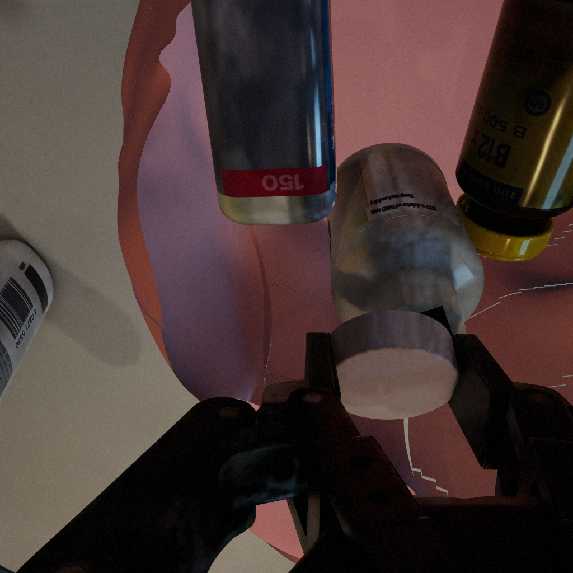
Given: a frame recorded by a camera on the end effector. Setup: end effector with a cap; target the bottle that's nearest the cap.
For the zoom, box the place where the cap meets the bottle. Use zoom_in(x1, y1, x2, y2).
zoom_in(240, 190, 530, 480)
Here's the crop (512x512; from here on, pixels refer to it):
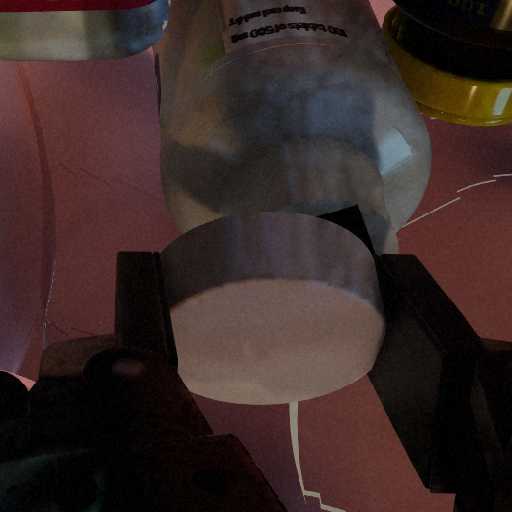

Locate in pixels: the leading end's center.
(260, 283)

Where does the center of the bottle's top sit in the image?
(315, 260)

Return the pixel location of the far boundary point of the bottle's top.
(326, 315)

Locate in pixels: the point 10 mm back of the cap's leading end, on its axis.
(265, 332)

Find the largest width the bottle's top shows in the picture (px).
167

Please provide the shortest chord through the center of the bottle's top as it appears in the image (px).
115

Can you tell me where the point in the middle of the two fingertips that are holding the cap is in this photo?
(258, 304)

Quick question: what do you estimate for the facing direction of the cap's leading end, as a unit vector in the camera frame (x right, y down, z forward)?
[0.04, -0.74, 0.67]

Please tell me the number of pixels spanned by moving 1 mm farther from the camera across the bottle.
3.8

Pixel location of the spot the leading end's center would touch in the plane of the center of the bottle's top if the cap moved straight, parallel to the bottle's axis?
(252, 236)

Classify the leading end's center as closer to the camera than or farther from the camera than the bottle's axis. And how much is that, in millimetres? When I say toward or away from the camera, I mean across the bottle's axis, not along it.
9 mm closer

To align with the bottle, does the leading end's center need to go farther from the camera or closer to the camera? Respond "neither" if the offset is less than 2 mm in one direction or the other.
Farther

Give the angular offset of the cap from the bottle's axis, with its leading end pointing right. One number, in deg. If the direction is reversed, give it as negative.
4

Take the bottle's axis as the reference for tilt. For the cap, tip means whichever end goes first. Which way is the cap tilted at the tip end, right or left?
Right

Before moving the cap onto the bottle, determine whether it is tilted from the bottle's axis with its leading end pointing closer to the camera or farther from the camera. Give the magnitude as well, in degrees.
8 degrees closer
